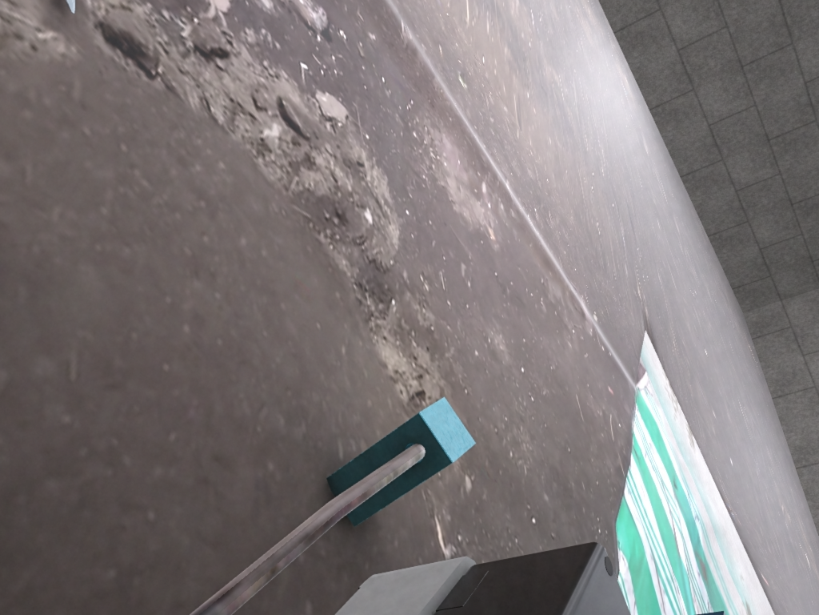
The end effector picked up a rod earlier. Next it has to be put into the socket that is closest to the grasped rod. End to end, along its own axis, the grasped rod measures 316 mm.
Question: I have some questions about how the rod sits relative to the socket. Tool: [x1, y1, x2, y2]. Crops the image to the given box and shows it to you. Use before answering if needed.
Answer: [390, 390, 490, 490]
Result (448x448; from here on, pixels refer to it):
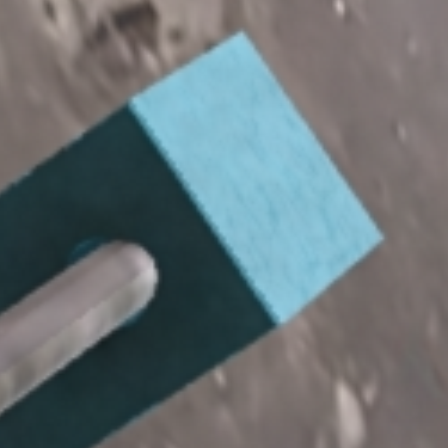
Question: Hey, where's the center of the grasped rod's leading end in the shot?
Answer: (131, 269)
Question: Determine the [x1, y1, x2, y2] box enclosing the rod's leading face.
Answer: [102, 237, 161, 301]
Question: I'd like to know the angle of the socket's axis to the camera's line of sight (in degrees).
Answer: 30
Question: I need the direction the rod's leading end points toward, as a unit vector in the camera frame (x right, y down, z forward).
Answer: [0.41, -0.13, 0.90]
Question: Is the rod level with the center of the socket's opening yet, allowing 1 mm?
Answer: No
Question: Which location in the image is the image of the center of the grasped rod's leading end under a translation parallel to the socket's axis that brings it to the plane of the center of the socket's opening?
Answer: (157, 250)
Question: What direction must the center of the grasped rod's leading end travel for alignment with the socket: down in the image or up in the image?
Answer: Down
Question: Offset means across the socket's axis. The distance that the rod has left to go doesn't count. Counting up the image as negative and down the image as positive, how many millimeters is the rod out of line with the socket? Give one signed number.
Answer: -4 mm
